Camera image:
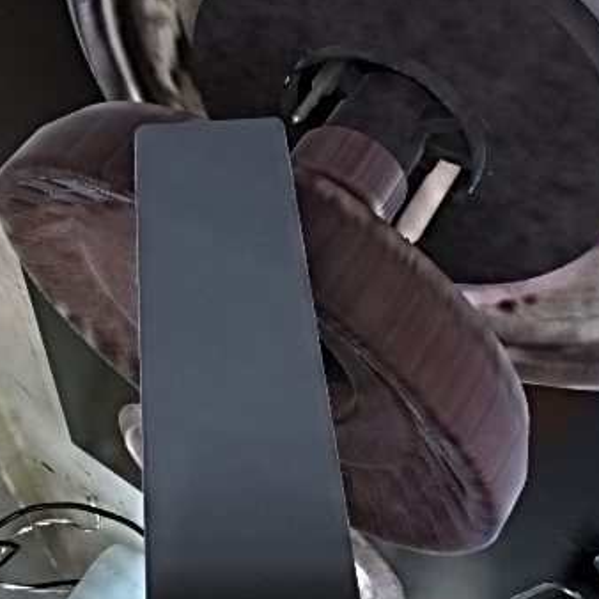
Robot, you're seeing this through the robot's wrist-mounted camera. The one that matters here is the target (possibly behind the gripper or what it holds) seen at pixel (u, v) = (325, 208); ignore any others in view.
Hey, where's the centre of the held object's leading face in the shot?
[260, 302]

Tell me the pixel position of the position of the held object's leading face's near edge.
[340, 185]

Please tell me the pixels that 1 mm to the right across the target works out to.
4.3

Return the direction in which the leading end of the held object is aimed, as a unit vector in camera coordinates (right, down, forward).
[0.60, -0.71, 0.37]

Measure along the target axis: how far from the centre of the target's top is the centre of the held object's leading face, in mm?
30.1 mm

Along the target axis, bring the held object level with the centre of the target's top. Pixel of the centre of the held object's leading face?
[325, 208]

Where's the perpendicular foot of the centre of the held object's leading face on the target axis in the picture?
[260, 302]

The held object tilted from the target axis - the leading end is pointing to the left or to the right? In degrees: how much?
Right, 1 deg

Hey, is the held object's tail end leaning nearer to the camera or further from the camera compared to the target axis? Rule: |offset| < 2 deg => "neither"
Further

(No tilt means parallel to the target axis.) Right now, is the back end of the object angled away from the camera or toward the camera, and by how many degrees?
Away from the camera, 4 degrees
